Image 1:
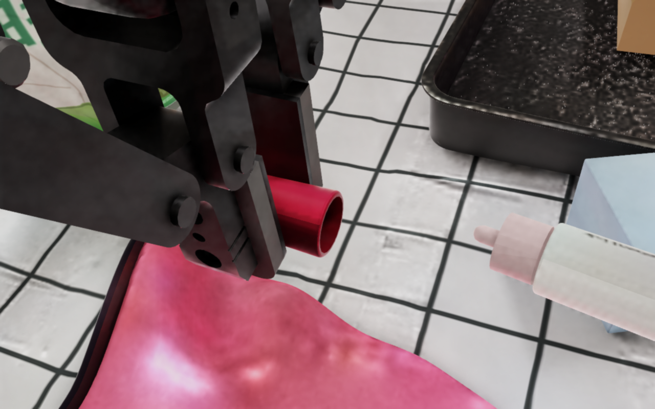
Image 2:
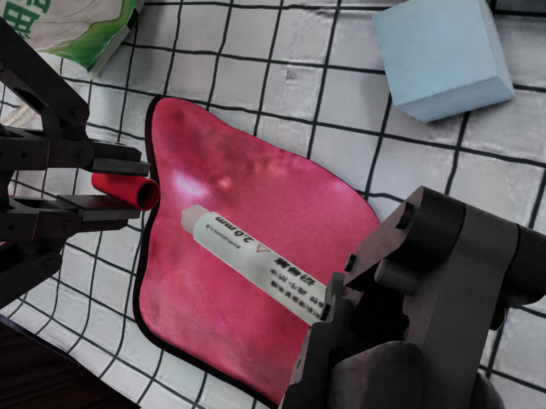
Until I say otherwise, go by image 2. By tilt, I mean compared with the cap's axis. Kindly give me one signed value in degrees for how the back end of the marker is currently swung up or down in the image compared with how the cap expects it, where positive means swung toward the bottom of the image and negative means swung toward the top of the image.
+10.4°

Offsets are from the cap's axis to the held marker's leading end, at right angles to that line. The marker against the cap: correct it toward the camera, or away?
away

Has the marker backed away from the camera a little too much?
No
